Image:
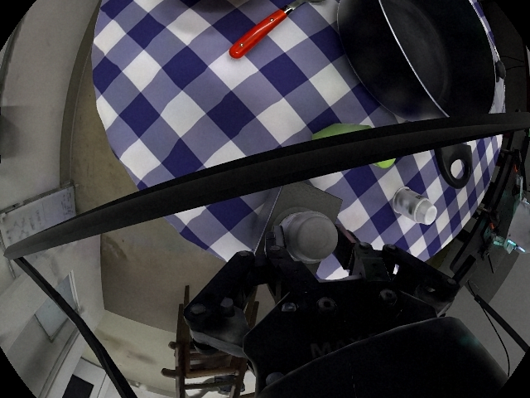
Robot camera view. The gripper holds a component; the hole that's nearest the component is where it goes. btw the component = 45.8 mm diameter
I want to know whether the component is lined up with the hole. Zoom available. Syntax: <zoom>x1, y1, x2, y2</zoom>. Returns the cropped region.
<zoom>250, 180, 350, 280</zoom>
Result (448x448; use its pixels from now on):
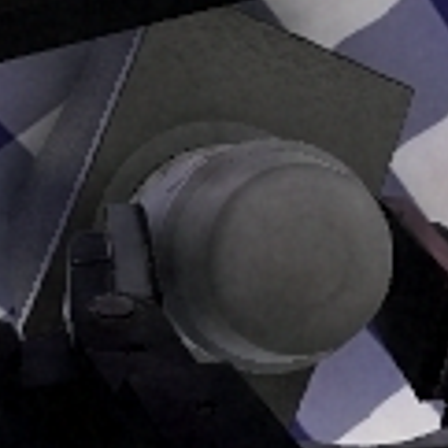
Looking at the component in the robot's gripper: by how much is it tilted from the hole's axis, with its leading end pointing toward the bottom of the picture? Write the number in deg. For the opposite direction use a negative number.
1
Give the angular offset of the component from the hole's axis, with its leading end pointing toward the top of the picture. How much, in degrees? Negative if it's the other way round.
-1
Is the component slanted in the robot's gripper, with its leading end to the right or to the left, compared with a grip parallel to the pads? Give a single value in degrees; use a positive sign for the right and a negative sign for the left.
0
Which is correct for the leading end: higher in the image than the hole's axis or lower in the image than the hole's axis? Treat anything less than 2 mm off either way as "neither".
neither
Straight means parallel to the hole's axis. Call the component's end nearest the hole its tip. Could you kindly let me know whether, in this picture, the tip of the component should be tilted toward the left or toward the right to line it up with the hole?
The tip should be tilted toward the left.
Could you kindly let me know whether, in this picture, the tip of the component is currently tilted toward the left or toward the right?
The tip is tilted toward the right.
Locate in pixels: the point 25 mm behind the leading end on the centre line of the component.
(245, 252)
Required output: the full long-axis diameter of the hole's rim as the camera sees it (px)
204
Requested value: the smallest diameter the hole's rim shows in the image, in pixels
195
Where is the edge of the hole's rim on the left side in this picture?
(116, 248)
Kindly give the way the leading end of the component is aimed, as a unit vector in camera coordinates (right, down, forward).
[0.00, 0.15, 0.99]
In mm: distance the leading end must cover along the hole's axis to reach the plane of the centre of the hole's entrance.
Unclear from nearly end-on: roughly 3 to 26 mm. A look from the side would help.
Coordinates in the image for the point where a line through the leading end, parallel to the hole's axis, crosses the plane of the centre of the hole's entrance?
(208, 247)
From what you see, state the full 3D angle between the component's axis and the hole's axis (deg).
5
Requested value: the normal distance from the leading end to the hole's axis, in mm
2.2
